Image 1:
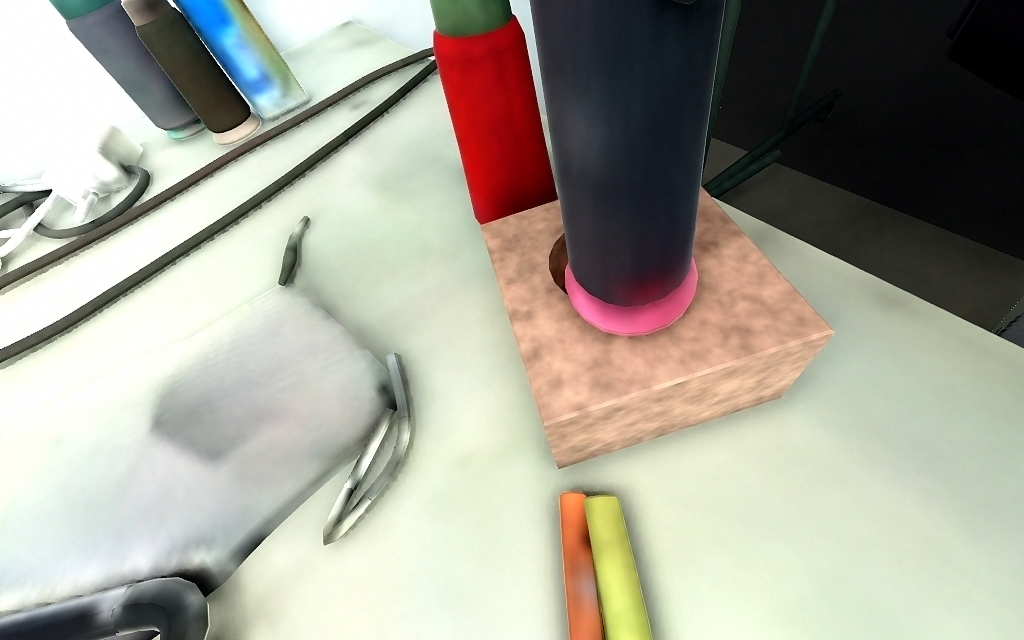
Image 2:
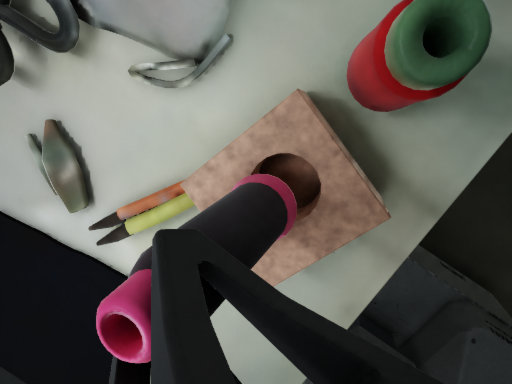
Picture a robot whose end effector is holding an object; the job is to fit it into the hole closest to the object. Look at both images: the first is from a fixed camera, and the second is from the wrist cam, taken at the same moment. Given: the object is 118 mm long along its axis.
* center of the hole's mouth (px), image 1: [606, 258]
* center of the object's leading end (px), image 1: [628, 280]
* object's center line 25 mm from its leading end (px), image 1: [629, 229]
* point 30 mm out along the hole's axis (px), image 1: [606, 187]
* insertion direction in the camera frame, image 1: [0.19, 0.56, 0.80]
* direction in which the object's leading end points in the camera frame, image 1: [0.23, 0.47, 0.85]
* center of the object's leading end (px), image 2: [262, 207]
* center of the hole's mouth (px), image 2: [283, 189]
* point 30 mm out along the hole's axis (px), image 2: [274, 204]
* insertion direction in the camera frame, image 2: [0.23, -0.25, 0.94]
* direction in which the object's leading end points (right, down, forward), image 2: [0.33, -0.24, 0.91]
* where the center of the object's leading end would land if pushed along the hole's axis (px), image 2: [264, 205]
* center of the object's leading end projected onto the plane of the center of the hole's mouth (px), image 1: [627, 288]
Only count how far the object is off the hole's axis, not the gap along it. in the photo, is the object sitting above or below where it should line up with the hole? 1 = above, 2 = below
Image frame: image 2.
2
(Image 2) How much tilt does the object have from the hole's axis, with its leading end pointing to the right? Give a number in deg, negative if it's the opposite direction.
6
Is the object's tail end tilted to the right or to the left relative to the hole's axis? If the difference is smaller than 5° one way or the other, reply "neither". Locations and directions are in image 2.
left
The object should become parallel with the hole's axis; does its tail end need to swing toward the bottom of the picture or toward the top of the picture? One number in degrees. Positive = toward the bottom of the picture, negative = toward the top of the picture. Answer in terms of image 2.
0
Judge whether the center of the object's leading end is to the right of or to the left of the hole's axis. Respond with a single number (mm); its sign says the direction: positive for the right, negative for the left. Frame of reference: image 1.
7.3
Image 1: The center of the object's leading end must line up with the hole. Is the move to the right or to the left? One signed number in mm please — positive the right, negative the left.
-7.3
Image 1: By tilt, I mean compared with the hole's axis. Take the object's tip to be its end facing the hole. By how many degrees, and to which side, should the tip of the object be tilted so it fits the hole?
2° to the left
